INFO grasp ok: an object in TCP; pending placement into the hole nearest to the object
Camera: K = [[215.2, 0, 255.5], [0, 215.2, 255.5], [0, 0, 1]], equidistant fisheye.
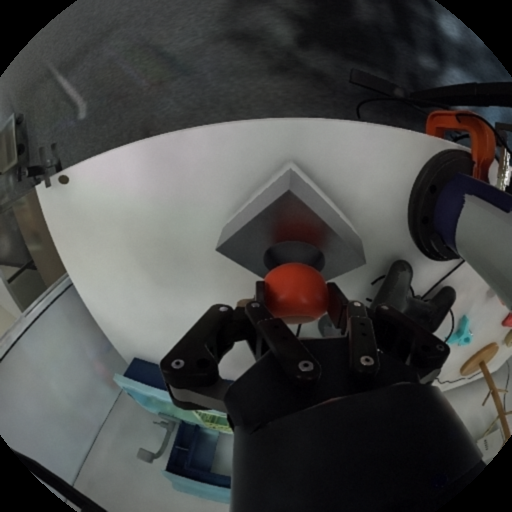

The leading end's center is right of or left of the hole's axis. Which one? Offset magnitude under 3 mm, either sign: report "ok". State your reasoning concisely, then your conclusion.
Leading end at (292, 270), hole at (294, 262)
Gap along the axis ≈ 9.5 mm
Pushed straight in, it lands at (293, 262)
Its miss has a component of 0.8 px left
Scale that way ≈ 1.11 px/mm
Offset = 0.8 / 1.11 = 0.7 mm
Answer: ok

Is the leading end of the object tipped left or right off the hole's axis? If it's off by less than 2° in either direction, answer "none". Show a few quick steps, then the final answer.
Leading end at (292, 270)
30 mm back along its center line: (294, 303)
If it were straight, that would be at (290, 301)
The difference has a component of 4.0 px right
At about 1.24 px/mm, that's 4.0 / 1.24 = 3.2 mm
Its back end leans asin(3.2 / 30) = 6° that way, so its leading end points left
Answer: Left

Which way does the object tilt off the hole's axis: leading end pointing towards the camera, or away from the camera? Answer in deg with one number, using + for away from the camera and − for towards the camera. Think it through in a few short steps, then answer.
If it were straight, the object would be seen about 55° from end-on
It's seen about 64° from end-on
Its back end leans 64 - 55 = 9° away from the camera, so its leading end points towards the camera
Answer: -9
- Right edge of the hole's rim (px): (325, 264)
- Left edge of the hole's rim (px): (263, 260)
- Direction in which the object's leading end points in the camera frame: [0.03, -0.86, 0.50]
